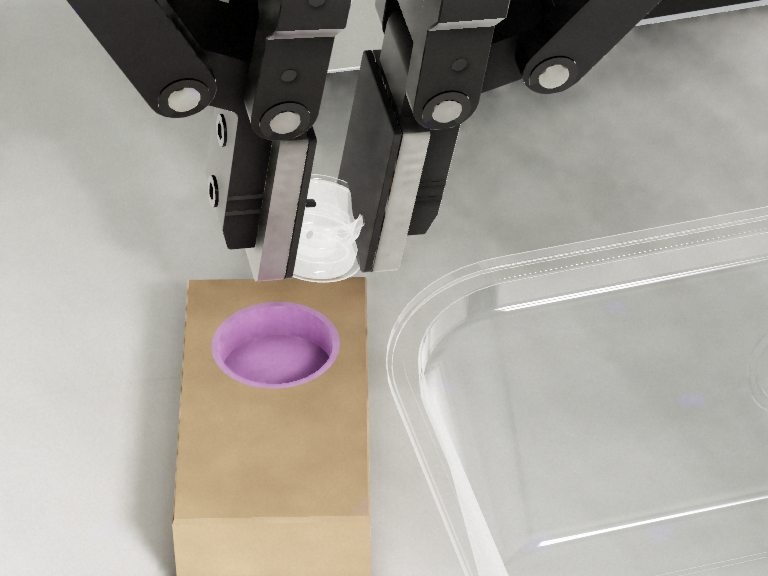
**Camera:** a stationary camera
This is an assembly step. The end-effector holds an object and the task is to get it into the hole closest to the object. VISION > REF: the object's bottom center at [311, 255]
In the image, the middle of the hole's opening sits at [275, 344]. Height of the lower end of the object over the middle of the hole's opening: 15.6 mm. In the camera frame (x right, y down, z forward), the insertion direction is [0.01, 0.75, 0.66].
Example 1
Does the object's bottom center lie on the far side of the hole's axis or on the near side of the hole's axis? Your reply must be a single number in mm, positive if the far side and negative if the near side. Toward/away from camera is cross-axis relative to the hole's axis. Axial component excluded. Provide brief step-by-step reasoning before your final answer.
Bottom at [311, 255], hole at [275, 344]
Gap along the axis ≈ 15.6 mm
Pushed straight in, it lands at [313, 318]
Its miss has a component of 24.2 px to the far side
Scale that way ≈ 3.61 px/mm
Offset = 24.2 / 3.61 = 6.7 mm
Answer: 6.7
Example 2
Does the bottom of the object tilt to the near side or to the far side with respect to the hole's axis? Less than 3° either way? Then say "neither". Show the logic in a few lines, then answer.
If it were straight, the object would be seen about 49° from end-on
It's seen about 56° from end-on
Its top leans 56 - 49 = 7° to the far side, so its bottom points to the near side
Answer: near side
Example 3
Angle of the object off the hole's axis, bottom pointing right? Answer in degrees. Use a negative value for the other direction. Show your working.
Bottom at [311, 255]
10 mm back along its center line: [320, 209]
If it were straight, that would be at [310, 213]
The difference has a component of 10.7 px right
At about 5.53 px/mm, that's 10.7 / 5.53 = 1.9 mm
Its top leans asin(1.9 / 10) = 11° that way, so its bottom points left
Answer: -11
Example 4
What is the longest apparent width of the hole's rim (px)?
115 px
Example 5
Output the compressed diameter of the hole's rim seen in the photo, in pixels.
77 px
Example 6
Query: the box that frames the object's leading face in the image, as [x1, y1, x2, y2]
[259, 225, 363, 286]
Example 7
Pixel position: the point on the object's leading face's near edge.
[314, 285]
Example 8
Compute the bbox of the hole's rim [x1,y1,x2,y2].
[218, 306, 333, 383]
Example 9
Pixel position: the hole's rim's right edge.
[333, 341]
